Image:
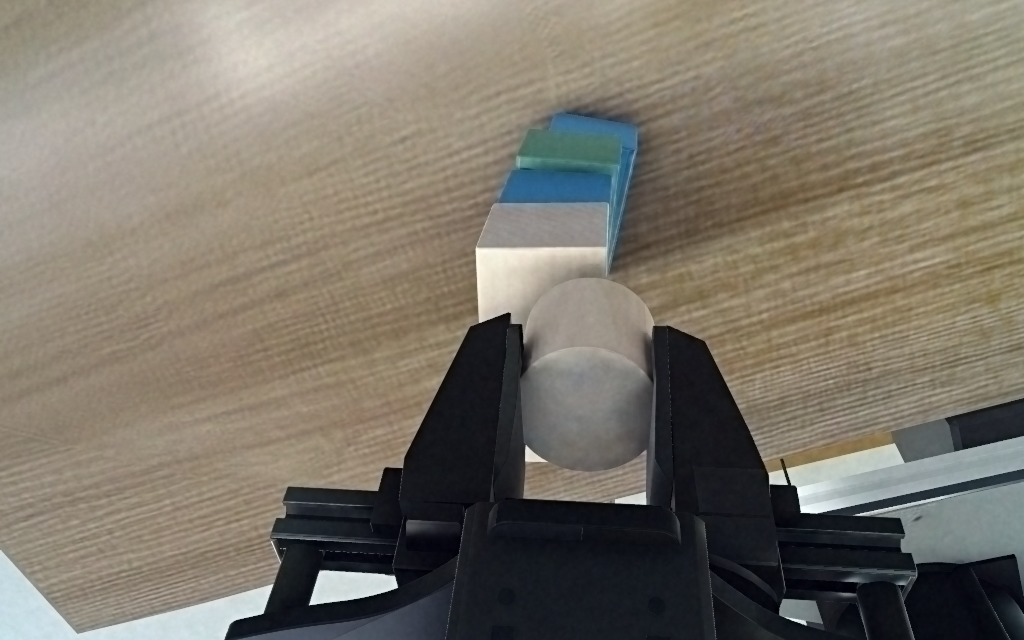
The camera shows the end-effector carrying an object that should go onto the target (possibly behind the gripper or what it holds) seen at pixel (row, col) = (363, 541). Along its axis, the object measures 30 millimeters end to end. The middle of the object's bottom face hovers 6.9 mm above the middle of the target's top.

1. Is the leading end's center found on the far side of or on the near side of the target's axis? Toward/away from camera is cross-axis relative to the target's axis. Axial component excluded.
near side
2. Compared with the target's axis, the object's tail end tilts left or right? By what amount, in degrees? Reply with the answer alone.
0°
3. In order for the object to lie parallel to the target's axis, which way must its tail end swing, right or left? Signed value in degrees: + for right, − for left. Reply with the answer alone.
0
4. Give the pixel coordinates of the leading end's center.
(590, 335)
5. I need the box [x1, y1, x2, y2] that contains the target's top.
[474, 244, 608, 467]
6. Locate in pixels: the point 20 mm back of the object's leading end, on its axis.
(587, 384)
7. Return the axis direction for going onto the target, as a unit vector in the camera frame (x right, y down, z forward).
[0.11, -0.47, 0.87]
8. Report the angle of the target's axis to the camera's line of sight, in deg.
32
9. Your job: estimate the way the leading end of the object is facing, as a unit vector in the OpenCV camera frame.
[0.12, -0.47, 0.87]
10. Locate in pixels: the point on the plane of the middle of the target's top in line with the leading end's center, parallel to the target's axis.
(590, 320)
